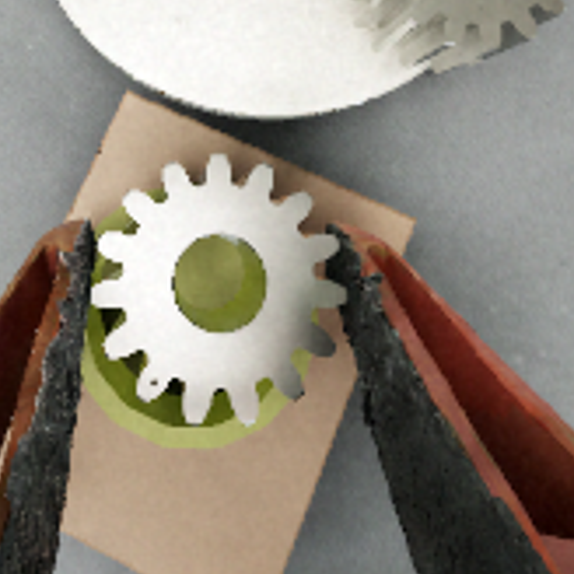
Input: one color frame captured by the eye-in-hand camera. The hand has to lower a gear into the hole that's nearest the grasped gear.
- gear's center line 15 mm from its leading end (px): [214, 276]
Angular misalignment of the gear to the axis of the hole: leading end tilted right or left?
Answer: left
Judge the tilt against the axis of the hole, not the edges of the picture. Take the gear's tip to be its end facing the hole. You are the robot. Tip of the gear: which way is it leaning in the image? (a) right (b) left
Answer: b
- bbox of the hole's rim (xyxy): [84, 202, 298, 427]
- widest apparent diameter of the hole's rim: 226 px
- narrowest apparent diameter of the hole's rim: 213 px
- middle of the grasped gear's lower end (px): [208, 270]
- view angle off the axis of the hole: 14 degrees
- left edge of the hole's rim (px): [83, 310]
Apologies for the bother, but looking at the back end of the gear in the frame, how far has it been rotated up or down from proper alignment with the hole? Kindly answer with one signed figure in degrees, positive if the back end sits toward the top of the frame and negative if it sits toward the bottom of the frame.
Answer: +6°
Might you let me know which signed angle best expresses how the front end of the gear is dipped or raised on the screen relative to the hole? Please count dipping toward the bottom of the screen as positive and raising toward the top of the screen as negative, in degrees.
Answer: +6°
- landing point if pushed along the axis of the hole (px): [207, 268]
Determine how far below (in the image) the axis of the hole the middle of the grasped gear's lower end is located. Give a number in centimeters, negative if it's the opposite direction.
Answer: -0.87
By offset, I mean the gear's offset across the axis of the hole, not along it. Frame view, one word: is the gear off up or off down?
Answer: up
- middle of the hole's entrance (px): [190, 311]
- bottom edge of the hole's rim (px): [190, 428]
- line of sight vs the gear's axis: 6 degrees
